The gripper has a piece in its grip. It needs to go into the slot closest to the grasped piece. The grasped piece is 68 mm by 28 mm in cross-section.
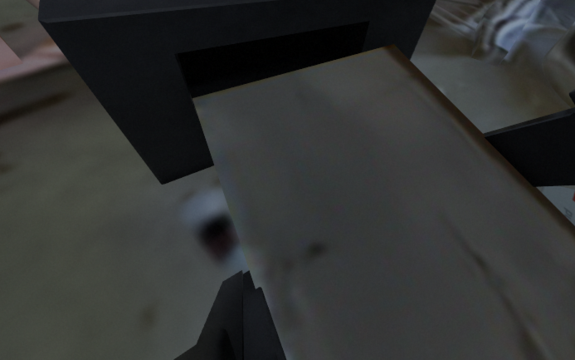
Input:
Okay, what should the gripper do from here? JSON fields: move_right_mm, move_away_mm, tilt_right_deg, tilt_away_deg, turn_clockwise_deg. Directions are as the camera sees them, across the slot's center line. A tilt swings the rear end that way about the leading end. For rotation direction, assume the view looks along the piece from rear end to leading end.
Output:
{"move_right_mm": -0.8, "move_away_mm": 0.1, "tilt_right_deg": -1, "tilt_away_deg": 0, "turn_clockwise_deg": 2}
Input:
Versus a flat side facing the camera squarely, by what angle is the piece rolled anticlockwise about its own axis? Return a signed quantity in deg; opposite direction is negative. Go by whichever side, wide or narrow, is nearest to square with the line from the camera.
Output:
-23
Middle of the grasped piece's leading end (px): (310, 94)
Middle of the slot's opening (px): (289, 65)
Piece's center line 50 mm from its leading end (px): (393, 222)
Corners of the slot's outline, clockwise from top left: (174, 53), (369, 20), (356, 71), (197, 115)
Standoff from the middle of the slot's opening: 17.4 mm
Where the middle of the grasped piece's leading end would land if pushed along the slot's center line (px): (291, 63)
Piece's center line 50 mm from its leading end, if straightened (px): (391, 223)
